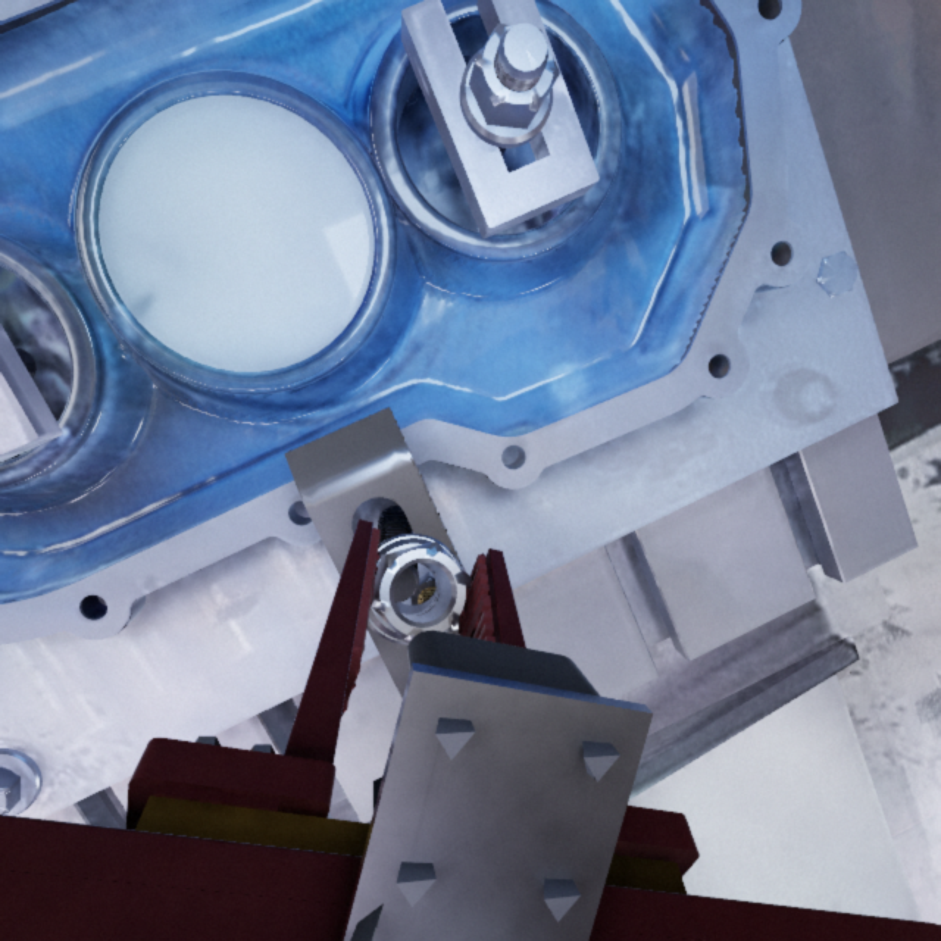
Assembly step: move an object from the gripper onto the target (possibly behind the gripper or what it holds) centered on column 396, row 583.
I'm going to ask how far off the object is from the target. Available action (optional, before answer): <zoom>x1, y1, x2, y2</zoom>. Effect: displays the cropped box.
<zoom>340, 520, 490, 670</zoom>
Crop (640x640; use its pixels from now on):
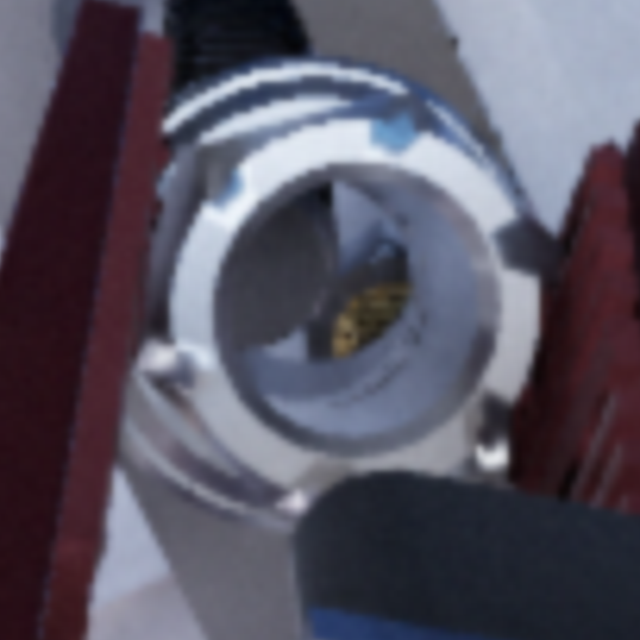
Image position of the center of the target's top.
(240, 268)
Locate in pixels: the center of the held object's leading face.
(303, 288)
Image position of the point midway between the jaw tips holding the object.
(351, 206)
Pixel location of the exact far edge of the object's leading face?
(323, 524)
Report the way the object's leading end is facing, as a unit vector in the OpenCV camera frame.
[-0.23, 0.14, 0.96]
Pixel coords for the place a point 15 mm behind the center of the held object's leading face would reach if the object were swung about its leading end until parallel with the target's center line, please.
(310, 367)
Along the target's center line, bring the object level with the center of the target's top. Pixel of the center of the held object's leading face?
(299, 238)
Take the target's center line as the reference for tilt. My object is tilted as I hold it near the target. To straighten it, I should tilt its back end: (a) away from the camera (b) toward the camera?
a
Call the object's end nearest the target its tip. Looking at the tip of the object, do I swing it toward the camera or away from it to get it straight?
Toward
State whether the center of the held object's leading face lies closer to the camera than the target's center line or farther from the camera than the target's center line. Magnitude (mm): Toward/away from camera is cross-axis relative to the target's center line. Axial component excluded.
2.0 mm closer
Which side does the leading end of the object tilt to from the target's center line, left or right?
Left
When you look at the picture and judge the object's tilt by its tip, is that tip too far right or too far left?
The tip is too far left.
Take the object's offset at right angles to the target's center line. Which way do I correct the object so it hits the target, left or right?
left
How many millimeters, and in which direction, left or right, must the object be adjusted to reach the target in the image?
4.4 mm, left
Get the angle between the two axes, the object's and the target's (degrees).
17.4
